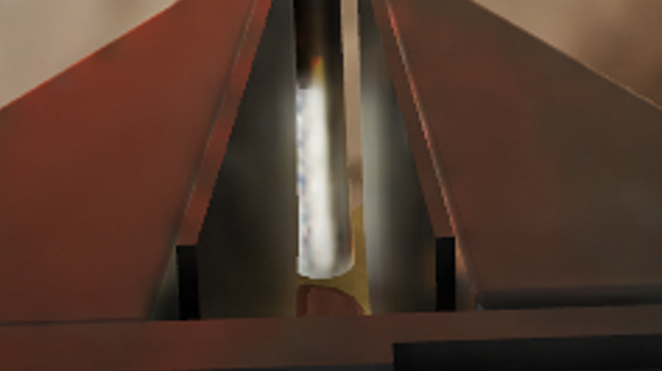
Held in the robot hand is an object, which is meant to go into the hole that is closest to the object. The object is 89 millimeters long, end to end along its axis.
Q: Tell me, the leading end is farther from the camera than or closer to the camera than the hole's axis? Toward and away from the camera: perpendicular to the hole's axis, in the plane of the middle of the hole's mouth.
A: farther

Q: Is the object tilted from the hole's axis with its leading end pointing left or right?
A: right

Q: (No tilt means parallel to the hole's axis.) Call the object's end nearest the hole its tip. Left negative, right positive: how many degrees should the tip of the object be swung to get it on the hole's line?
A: -8°

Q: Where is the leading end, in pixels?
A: (321, 261)

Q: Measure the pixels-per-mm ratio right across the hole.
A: 11.7

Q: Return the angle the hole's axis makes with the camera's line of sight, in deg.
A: 53°

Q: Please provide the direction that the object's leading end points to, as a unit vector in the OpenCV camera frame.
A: [0.00, 0.87, 0.49]

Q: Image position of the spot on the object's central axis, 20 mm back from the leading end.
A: (314, 59)

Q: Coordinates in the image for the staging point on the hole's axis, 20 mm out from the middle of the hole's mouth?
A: (346, 113)

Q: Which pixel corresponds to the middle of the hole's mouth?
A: (320, 310)

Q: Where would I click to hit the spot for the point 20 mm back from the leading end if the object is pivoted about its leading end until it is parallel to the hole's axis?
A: (347, 66)

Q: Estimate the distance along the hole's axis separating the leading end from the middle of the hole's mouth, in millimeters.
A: 1.4 mm
